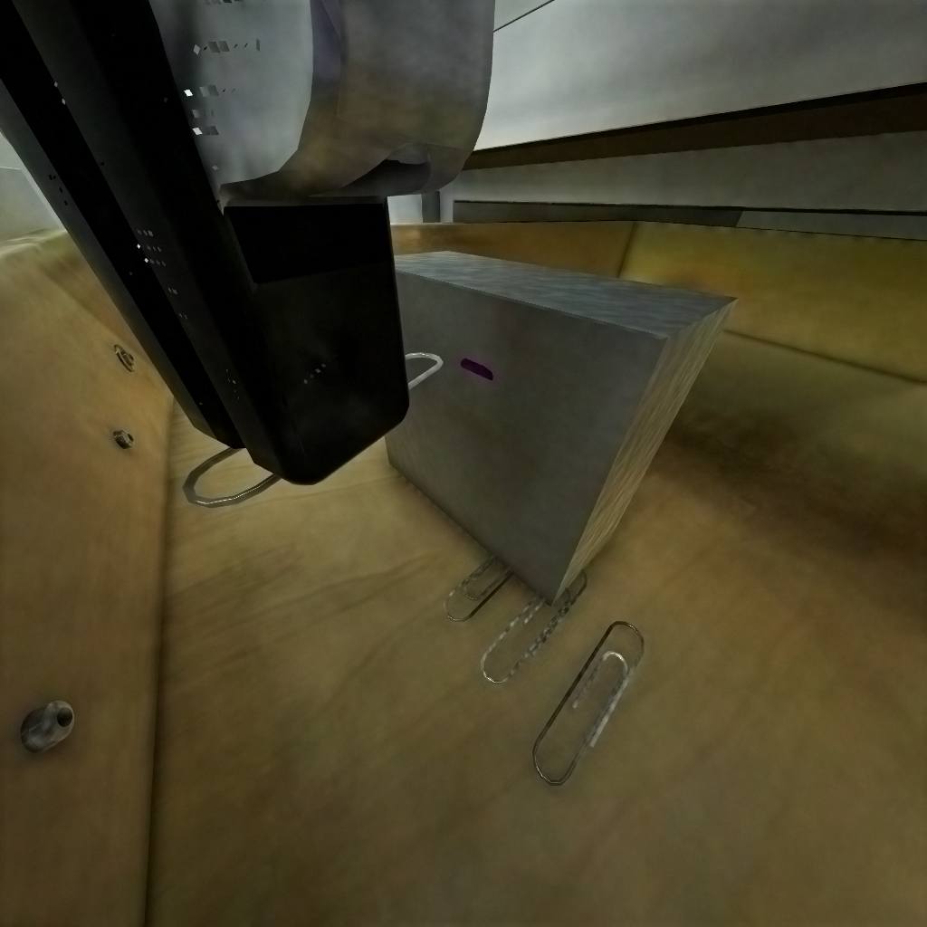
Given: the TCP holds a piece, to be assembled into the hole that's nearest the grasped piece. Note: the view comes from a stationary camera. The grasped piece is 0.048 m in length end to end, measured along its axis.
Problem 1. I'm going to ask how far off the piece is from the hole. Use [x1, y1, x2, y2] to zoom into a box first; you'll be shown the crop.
[350, 250, 540, 440]
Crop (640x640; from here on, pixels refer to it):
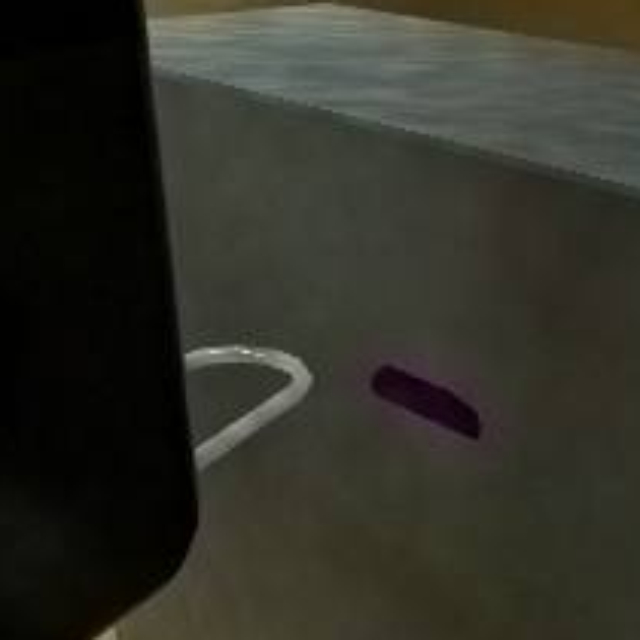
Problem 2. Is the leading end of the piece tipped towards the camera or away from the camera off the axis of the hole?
Away
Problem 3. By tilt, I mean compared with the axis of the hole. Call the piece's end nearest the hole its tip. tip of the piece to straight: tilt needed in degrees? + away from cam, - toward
-15°
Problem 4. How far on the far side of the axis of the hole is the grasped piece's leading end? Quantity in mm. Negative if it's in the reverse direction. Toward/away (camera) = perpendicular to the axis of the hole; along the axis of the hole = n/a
-4.3
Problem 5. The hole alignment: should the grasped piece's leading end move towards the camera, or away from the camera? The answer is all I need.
Away
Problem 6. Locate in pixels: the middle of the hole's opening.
[423, 398]
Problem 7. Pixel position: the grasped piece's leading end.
[276, 354]
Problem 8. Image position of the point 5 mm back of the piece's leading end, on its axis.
[229, 382]
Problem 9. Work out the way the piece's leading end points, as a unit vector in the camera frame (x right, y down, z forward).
[0.50, -0.57, 0.66]
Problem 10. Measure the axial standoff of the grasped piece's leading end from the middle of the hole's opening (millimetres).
14.4 mm
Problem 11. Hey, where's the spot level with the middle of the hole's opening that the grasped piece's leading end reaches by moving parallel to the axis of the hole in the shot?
[437, 303]
